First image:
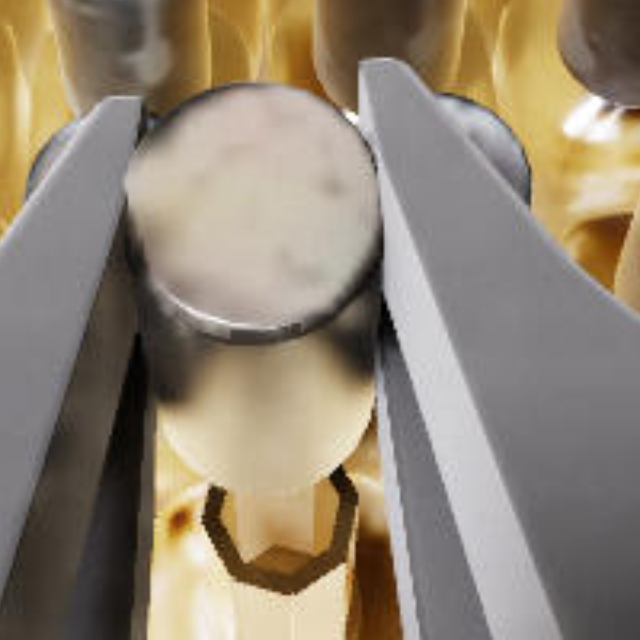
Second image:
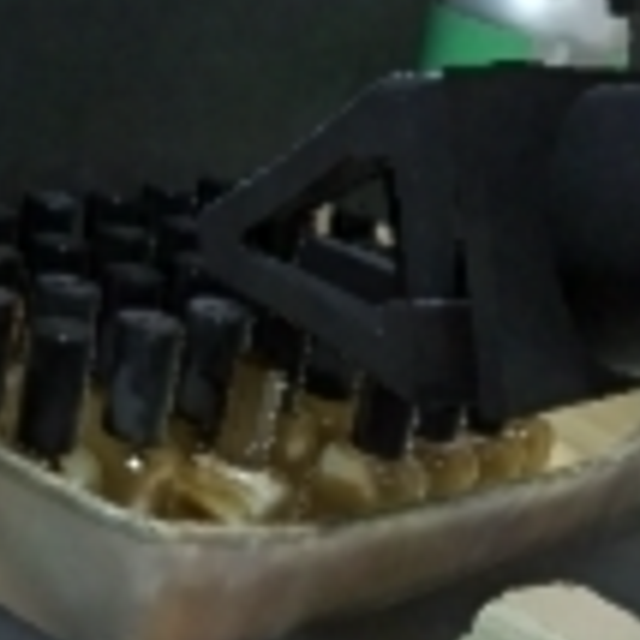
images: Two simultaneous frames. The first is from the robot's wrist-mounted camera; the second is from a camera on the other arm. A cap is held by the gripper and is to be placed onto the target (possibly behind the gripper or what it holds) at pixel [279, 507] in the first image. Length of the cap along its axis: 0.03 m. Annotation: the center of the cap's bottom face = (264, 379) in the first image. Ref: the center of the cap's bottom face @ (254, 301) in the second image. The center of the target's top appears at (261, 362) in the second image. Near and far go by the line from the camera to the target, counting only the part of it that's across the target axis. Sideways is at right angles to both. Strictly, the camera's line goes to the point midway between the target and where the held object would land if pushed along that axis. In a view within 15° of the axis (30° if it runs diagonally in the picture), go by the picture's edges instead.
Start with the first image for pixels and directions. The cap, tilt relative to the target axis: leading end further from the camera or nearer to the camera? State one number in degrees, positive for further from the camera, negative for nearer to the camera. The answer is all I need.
1
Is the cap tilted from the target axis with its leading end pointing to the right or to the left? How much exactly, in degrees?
0 degrees
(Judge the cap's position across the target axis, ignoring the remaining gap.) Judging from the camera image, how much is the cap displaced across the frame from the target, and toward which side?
0.8 mm toward the left
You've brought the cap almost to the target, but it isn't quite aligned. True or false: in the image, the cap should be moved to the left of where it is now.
False
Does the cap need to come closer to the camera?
Yes.
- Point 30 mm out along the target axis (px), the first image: (275, 352)
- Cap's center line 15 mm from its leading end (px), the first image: (259, 296)
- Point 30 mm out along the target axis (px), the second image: (283, 241)
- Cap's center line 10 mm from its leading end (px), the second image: (262, 261)
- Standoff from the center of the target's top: 13.7 mm
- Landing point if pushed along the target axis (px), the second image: (244, 356)
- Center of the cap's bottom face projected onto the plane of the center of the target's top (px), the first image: (267, 446)
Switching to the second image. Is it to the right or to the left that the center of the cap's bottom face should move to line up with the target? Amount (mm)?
4.0 mm right
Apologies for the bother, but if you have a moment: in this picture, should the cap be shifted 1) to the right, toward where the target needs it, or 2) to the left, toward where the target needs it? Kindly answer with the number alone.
1
